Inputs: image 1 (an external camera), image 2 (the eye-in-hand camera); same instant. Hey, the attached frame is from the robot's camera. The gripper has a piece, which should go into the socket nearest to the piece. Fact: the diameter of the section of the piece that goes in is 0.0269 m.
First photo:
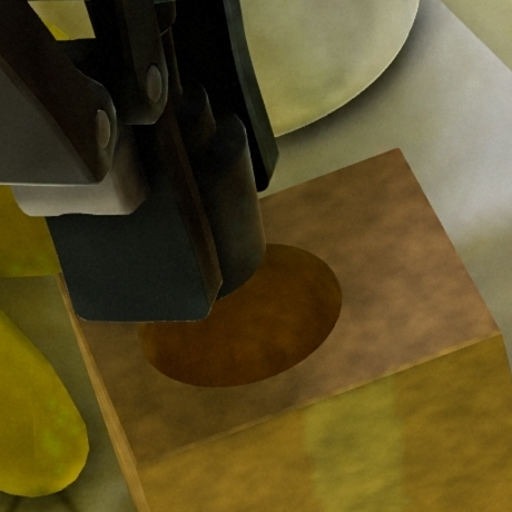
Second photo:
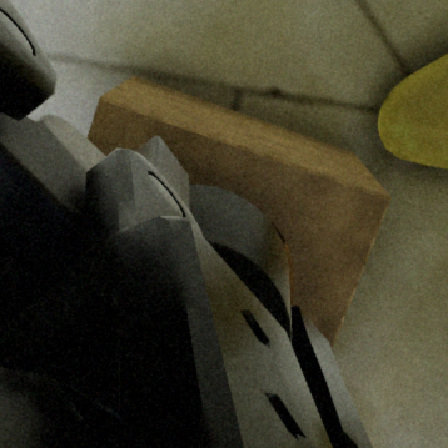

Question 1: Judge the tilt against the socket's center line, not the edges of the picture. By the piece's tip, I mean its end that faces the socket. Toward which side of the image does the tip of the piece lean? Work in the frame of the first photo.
Left
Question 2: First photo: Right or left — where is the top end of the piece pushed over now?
It is pushed over to the right.
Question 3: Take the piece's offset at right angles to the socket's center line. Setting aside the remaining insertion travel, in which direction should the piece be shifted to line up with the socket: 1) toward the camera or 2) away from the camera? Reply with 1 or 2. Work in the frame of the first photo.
2
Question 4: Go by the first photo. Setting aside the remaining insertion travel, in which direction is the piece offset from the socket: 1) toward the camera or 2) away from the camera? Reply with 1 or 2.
1
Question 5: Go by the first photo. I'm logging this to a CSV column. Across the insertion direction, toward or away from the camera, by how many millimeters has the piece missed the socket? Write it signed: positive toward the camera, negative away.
2.1
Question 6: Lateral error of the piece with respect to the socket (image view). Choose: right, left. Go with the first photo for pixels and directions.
Left
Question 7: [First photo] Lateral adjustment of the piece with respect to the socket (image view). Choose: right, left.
Right
